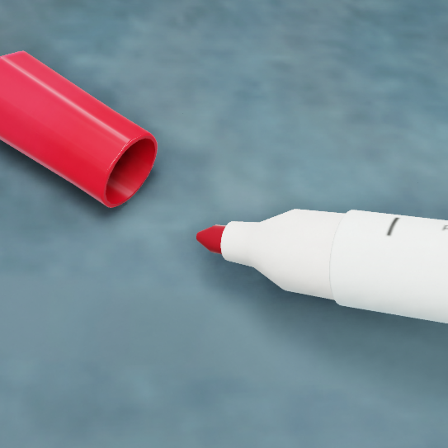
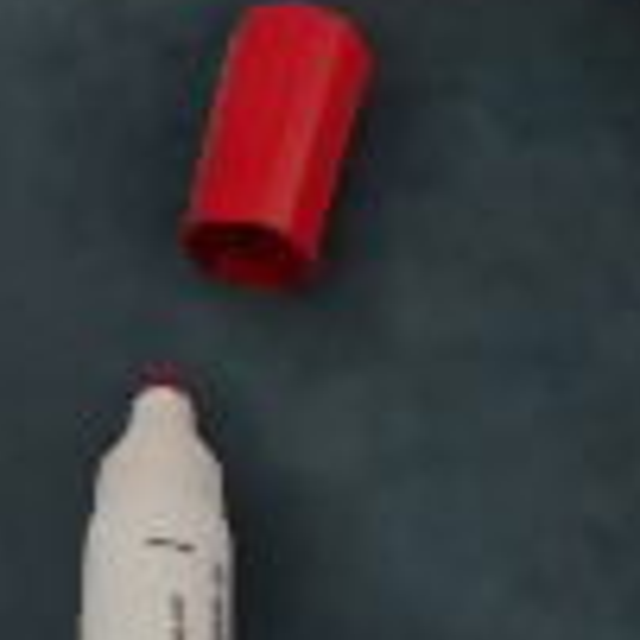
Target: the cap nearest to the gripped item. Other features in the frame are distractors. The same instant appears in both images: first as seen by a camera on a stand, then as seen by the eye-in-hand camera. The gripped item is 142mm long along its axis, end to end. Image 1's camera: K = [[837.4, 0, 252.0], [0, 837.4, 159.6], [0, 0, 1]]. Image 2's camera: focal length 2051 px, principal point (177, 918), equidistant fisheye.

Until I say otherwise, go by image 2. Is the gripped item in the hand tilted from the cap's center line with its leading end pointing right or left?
left

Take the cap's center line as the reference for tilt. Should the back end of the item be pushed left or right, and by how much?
Left, 9°

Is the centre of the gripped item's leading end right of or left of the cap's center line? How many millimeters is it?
left, 5 mm

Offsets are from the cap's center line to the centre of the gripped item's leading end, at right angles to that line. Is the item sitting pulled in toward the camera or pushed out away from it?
Pulled in toward the camera, 2 mm.

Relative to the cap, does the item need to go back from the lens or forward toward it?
Back from the lens, 2 mm.

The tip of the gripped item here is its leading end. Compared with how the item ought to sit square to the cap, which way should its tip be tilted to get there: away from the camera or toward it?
Toward it

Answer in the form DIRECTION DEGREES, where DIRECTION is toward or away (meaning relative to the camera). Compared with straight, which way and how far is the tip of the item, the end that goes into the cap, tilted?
away 23
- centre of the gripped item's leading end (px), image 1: (198, 236)
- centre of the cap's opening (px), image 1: (131, 171)
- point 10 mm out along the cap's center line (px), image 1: (175, 199)
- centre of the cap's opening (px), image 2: (245, 254)
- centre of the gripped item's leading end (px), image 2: (163, 376)
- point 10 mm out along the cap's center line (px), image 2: (226, 327)
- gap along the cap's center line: 19 mm
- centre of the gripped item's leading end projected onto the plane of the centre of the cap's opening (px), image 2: (202, 235)
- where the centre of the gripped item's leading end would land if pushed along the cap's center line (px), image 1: (111, 180)

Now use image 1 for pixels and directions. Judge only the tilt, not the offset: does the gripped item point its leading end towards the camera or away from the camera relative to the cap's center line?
away

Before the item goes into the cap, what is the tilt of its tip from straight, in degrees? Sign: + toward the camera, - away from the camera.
-13°
